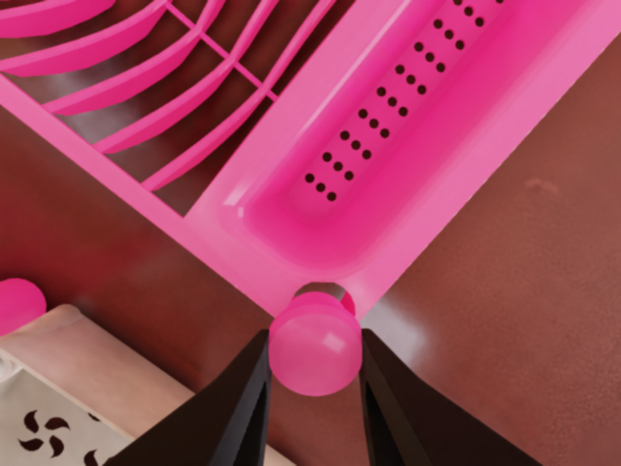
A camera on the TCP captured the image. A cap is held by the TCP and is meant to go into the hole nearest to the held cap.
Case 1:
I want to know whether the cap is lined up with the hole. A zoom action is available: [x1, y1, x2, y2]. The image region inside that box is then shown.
[270, 250, 400, 380]
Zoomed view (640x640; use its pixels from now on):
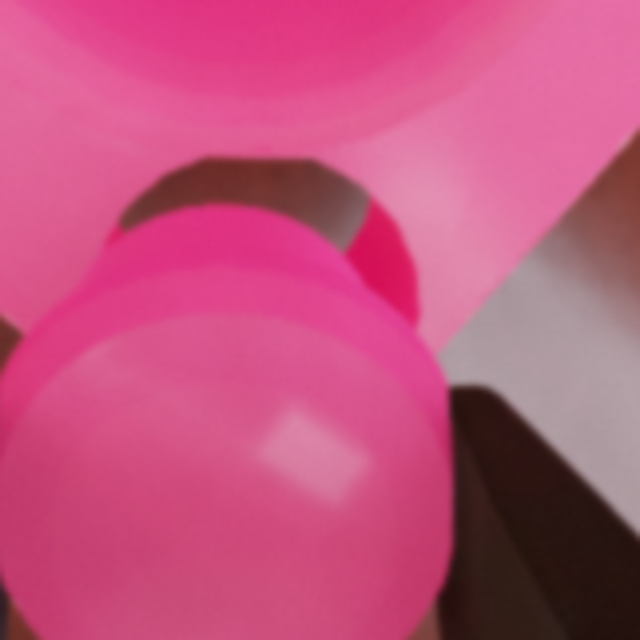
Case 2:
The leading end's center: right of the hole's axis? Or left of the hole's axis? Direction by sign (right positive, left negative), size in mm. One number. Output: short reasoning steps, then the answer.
Leading end at (221, 351), hole at (255, 304)
Gap along the axis ≈ 8.7 mm
Pushed straight in, it lands at (217, 304)
Its miss has a component of 37.6 px left
Scale that way ≈ 13.61 px/mm
Offset = 37.6 / 13.61 = 2.8 mm
Answer: -2.8
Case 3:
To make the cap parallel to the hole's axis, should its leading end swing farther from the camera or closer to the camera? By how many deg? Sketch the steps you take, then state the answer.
If it were straight, the cap would be seen about 23° from end-on
It's seen about 29° from end-on
Its rear end leans 29 - 23 = 6° farther from the camera, so its leading end points closer to the camera
Answer: 6 degrees farther
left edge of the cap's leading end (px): (61, 364)
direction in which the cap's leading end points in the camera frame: [0.01, -0.27, 0.96]
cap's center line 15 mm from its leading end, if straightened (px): (228, 449)
